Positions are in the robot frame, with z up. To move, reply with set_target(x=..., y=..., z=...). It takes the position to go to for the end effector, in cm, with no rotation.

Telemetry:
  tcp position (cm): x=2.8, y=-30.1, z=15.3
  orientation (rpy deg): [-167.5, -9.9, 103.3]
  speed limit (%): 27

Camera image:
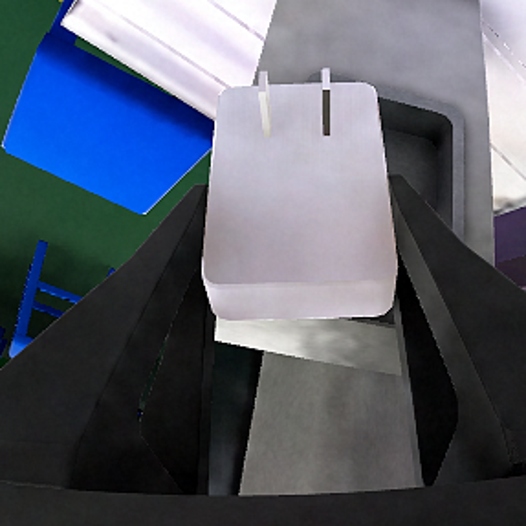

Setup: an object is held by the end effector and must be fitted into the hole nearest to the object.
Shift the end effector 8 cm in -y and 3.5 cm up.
set_target(x=2.8, y=-38.1, z=18.8)

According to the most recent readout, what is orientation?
[-167.5, -9.9, 103.3]
